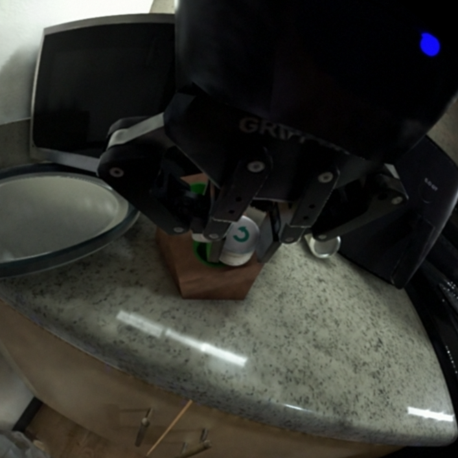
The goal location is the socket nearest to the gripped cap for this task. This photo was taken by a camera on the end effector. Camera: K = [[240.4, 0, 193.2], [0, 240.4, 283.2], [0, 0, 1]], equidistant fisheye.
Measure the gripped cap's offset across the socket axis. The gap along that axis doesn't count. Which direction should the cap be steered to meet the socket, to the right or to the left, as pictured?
It should be steered to the left.

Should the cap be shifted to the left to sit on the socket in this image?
Yes

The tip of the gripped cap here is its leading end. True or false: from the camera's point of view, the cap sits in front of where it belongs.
True

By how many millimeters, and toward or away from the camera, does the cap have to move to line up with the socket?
1.6 mm away from the camera.

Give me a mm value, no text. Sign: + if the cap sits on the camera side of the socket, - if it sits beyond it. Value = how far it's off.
1.6

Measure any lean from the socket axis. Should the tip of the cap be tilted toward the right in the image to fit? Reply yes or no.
yes

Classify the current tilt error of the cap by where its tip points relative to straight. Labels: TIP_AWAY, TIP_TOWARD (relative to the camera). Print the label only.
TIP_AWAY
